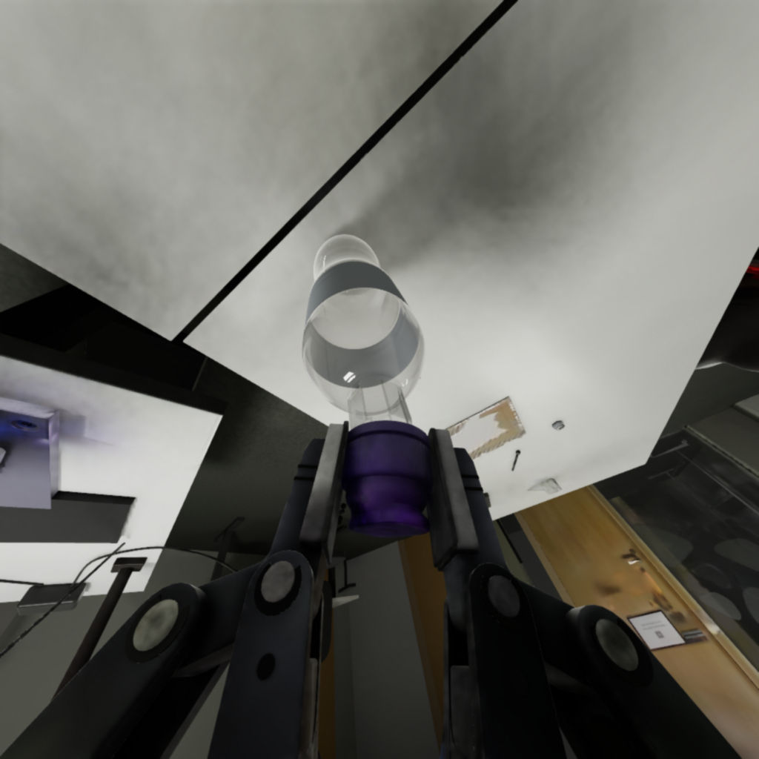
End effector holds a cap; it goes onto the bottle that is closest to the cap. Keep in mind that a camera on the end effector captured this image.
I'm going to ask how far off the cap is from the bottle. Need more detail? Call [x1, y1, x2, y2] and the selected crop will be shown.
[310, 350, 500, 540]
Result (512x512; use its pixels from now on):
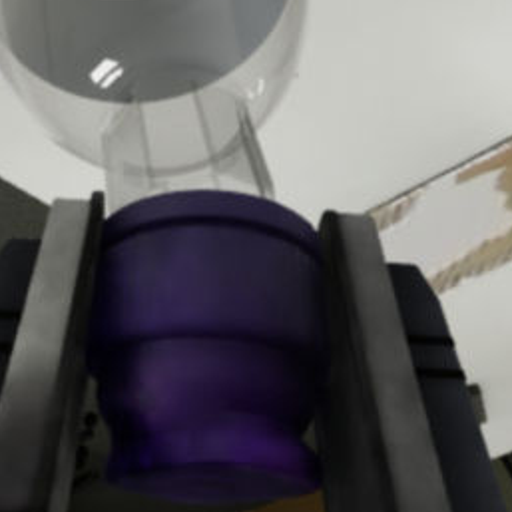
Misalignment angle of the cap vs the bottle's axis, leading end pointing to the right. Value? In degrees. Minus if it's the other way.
+13
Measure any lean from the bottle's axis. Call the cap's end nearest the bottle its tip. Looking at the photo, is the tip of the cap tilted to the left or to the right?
To the right.
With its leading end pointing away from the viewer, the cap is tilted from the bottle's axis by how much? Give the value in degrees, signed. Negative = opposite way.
-4
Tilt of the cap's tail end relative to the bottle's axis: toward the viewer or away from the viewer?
Away
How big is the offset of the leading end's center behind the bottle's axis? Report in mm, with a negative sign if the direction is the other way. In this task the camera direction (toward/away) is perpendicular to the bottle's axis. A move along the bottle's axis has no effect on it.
-3.6
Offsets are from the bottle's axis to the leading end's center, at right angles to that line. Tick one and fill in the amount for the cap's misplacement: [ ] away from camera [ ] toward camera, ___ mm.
Toward camera, 3.6 mm
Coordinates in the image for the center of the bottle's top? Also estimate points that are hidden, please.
[198, 225]
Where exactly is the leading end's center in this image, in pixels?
[208, 249]
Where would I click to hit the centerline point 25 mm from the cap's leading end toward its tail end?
[205, 451]
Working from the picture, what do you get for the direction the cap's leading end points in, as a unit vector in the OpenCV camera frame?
[0.04, -0.73, 0.68]
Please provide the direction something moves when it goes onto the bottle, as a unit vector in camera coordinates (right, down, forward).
[-0.17, -0.65, 0.74]
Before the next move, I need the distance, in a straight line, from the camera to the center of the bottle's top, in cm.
9.6 cm
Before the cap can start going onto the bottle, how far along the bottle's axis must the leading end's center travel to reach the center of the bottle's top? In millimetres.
6.7 mm
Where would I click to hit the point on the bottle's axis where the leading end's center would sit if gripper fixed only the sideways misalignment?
[207, 263]
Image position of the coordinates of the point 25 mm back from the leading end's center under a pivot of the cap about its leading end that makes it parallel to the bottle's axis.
[252, 441]
